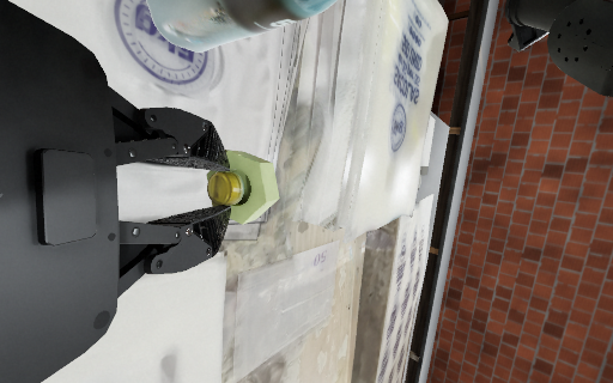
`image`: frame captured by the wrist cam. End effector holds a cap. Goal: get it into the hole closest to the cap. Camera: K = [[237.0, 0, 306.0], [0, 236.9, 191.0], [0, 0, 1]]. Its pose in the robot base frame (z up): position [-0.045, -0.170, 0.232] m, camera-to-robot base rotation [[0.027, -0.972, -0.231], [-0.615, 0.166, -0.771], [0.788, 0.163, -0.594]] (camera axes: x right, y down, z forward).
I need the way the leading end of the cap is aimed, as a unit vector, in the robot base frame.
[-0.17, -0.96, -0.21]
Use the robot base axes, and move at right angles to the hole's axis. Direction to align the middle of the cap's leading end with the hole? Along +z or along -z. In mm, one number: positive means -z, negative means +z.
-1.5
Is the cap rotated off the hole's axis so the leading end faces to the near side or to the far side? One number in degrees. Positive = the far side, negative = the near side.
-4
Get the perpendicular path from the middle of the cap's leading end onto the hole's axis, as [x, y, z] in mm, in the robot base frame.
[0.5, -0.5, 1.5]
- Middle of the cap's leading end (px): (231, 188)
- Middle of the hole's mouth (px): (234, 187)
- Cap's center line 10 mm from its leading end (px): (222, 188)
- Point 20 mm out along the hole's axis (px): (218, 189)
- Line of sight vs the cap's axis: 43°
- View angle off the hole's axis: 37°
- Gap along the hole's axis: 2.9 mm
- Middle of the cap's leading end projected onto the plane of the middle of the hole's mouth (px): (233, 188)
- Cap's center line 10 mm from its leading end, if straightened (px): (223, 189)
